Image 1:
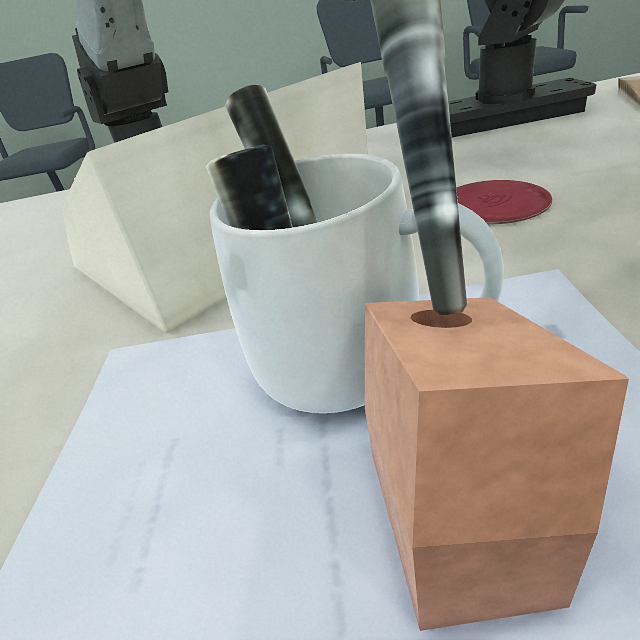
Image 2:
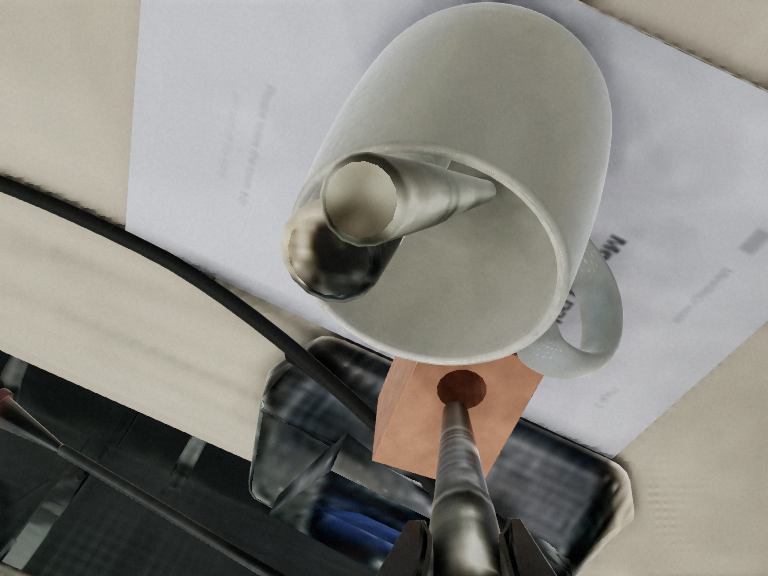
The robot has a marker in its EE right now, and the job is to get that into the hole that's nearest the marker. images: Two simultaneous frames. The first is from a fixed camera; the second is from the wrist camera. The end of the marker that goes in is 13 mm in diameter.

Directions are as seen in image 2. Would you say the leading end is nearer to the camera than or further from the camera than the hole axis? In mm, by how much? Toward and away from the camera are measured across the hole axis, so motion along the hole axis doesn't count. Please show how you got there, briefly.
Image 2: leading end at x=455, y=411, hole at x=461, y=389
Image 1: leading end at x=450, y=313, hole at x=440, y=318
Let g be the gap along the axis, d the offset away from image 2's camera, and s the offset to the right in image 2
s ≈ -3.0 mm
In image 2 it looks 8.0 mm out along the axis: 0.6 g + 0.8 d + 0.01 s = 8.0
In image 1 it looks 1.5 mm out along the axis: 0.95 g - 0.21 d + 0.21 s = 1.5
Solving: g = 3.8 mm, d = 7.2 mm
So: Further, 7.2 mm
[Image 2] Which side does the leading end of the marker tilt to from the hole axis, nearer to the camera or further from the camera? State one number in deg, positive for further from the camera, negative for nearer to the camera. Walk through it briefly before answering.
Leading end at x=455, y=411
50 mm back along its center line: x=459, y=472
If it were straight, that would be at x=460, y=510
The difference has a component of 33.2 px nearer to the camera
At about 2.33 px/mm, that's 33.2 / 2.33 = 14.2 mm
Its back end leans asin(14.2 / 50) = 16° that way, so its leading end points further from the camera
So: 16
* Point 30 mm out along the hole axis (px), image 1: x=446, y=221
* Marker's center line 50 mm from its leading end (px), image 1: x=426, y=145
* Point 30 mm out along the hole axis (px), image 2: x=465, y=442
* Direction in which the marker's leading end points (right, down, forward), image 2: [0.07, -0.21, 0.97]
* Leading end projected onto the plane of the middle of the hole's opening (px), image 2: x=454, y=405
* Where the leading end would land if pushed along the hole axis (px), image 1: x=450, y=325
